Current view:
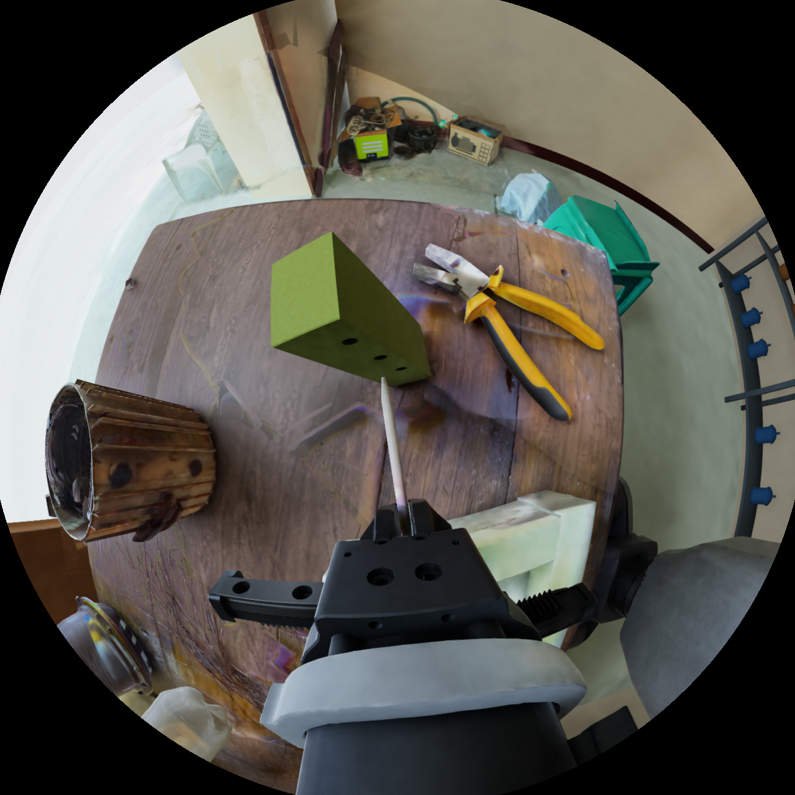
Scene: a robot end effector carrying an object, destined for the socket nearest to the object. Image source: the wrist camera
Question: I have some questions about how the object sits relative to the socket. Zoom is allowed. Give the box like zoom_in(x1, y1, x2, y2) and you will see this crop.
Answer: zoom_in(330, 320, 430, 420)
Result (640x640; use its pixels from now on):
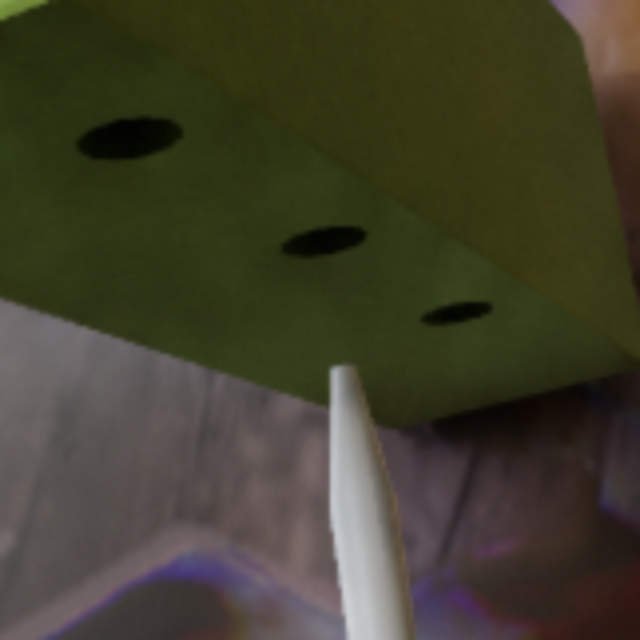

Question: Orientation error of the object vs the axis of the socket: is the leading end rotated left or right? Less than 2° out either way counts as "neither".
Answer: neither
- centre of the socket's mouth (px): (323, 241)
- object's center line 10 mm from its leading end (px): (360, 480)
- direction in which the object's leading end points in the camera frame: [-0.16, -0.96, 0.24]
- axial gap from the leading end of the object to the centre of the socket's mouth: 11.9 mm
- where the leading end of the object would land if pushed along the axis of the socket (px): (321, 236)
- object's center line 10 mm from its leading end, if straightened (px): (362, 482)
